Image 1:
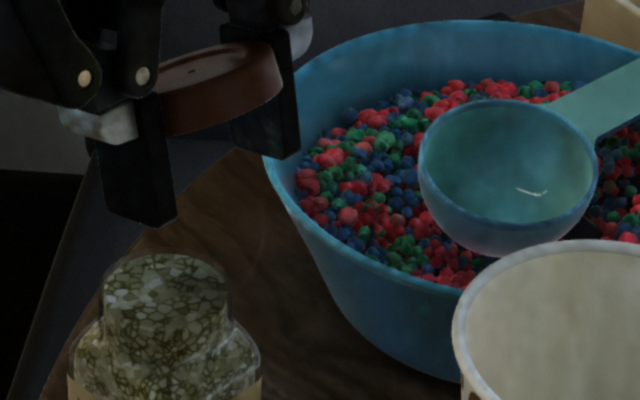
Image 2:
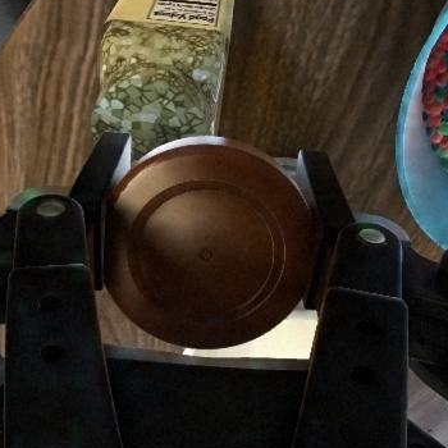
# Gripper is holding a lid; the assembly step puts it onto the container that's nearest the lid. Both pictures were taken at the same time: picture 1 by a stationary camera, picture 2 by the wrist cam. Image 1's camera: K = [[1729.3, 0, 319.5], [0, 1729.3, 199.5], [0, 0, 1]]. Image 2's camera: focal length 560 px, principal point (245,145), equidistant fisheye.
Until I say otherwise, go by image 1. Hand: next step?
Swing the lid's rear end 18 degrees to the right and 20 degrees toward the viewer, pivoting on its leading end. Shift the lid 10.0 mm to the left and 19.7 mm toward the viewer. Then slide it straight on.
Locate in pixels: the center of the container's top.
(165,287)
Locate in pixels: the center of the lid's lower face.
(204,109)
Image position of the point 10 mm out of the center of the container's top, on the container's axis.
(165,258)
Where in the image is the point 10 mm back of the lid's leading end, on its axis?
(192,74)
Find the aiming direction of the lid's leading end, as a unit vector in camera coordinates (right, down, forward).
[0.28, 0.91, 0.29]
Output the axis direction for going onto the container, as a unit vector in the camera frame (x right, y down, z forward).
[-0.05, 0.81, 0.58]
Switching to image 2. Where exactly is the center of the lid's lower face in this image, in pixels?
(207,237)
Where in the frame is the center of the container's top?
(145,133)
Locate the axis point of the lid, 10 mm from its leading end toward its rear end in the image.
(206,253)
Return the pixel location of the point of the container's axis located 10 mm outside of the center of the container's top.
(139,154)
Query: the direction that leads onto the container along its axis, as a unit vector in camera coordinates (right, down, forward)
[0.02, -0.58, 0.81]
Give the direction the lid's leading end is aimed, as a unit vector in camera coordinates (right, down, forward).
[-0.04, -0.16, 0.99]
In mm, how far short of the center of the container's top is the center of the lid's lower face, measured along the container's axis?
45.4 mm
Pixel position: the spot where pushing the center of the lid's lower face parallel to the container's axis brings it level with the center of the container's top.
(220,122)
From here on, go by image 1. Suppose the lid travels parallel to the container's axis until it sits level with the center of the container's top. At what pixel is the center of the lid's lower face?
(202,244)
